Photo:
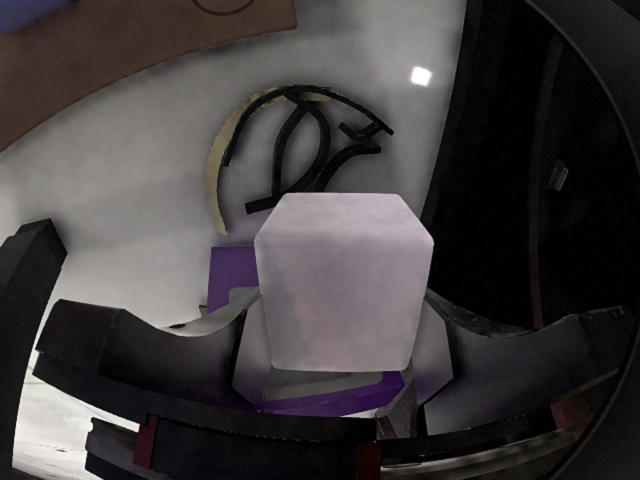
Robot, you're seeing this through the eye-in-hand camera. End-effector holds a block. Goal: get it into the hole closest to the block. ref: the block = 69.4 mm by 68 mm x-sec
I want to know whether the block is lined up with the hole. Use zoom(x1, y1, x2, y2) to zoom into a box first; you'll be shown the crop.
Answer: zoom(230, 180, 530, 480)
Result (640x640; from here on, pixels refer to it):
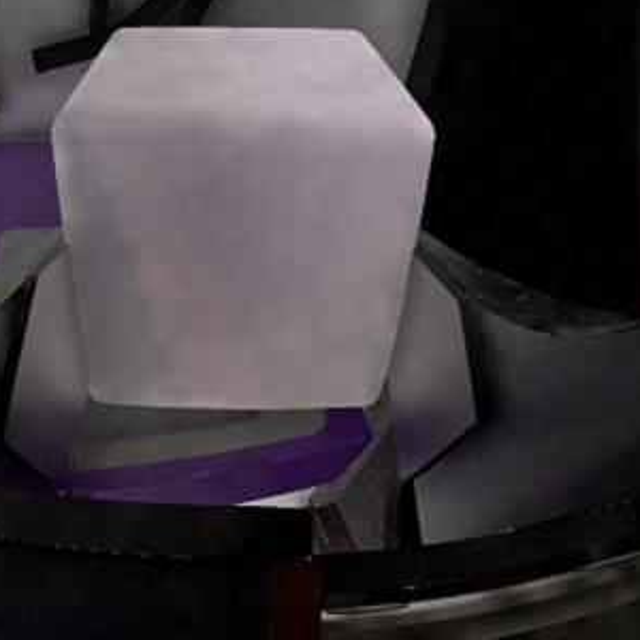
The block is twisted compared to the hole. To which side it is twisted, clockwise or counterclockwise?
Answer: Clockwise
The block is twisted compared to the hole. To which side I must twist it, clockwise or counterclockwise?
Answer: Counterclockwise
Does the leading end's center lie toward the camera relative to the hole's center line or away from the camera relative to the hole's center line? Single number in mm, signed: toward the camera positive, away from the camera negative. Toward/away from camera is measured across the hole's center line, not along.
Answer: 2.3
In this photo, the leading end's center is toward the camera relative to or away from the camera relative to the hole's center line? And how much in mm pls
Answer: Toward, 2.3 mm
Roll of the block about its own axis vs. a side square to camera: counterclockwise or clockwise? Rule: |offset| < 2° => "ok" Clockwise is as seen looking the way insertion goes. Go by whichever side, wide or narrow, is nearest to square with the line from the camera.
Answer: ok
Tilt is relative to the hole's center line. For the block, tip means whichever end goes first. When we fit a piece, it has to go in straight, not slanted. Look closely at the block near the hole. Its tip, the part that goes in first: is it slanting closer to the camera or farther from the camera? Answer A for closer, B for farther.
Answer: A
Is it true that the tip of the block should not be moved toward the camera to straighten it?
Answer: Yes
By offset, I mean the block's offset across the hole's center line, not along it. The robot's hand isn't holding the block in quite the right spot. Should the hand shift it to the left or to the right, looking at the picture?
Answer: It should shift it to the left.
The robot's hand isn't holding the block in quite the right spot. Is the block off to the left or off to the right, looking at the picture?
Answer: It's off to the right.
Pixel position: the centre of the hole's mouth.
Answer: (147, 327)
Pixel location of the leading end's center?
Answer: (234, 322)
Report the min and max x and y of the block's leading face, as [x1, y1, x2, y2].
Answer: [92, 252, 375, 409]
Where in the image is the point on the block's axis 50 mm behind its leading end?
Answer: (239, 159)
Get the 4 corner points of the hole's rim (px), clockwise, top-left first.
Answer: (21, 246), (231, 232), (296, 411), (36, 447)
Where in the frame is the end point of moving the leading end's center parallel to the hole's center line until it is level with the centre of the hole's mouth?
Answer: (225, 351)
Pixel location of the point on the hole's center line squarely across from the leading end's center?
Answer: (152, 296)
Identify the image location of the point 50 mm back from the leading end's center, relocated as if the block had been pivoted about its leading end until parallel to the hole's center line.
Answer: (276, 191)
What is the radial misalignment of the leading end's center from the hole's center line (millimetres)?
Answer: 23.9 mm
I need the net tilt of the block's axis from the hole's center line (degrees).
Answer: 16°
